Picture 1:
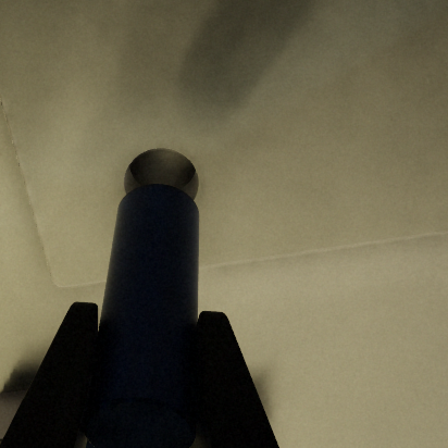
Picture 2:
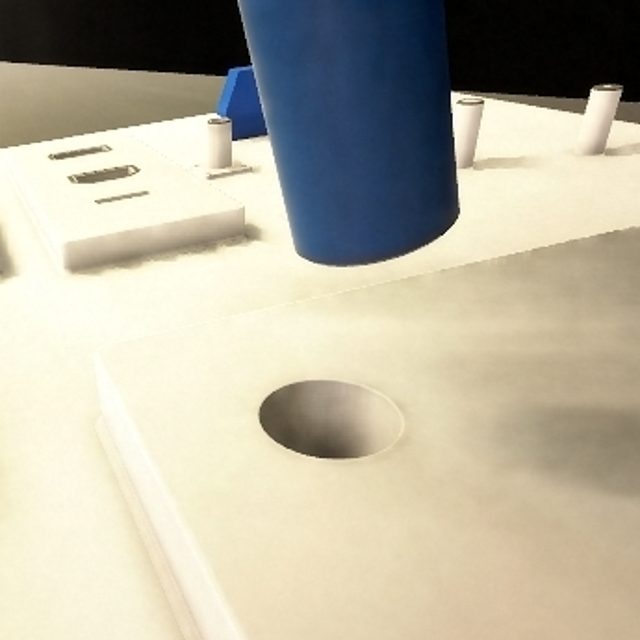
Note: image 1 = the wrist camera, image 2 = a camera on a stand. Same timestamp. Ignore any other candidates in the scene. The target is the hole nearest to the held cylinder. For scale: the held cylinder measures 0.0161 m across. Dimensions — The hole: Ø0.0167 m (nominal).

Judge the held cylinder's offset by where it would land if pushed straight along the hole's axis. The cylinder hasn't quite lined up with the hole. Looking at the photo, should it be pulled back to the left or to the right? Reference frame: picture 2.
It should be pulled back to the left.

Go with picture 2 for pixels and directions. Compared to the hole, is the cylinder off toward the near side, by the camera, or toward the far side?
Toward the far side, 1 mm.

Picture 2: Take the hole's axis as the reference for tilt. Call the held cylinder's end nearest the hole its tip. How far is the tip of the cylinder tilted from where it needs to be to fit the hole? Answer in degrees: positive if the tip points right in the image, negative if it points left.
+14°

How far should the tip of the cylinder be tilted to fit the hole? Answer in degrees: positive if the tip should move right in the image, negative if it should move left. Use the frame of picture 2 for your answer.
-14°

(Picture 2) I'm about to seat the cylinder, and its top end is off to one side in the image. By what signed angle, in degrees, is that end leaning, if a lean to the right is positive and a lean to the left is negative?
-14°
